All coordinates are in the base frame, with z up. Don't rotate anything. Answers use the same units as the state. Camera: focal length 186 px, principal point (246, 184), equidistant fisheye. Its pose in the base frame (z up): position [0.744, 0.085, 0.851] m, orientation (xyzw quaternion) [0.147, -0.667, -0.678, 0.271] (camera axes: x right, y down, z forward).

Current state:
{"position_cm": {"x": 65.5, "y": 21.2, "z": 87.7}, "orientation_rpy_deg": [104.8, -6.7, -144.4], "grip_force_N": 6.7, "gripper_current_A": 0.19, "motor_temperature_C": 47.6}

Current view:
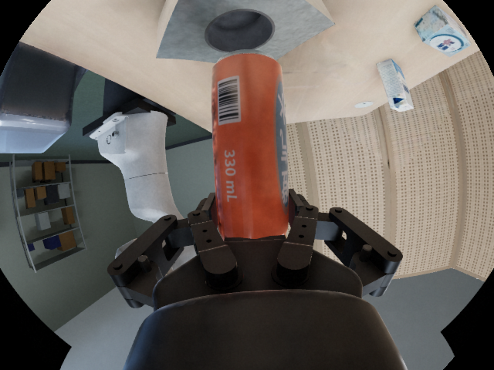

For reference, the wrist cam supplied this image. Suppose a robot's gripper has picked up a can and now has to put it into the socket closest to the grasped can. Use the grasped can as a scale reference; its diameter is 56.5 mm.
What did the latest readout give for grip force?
6.7 N

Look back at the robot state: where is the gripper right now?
{"x": 65.5, "y": 21.2, "z": 87.7}
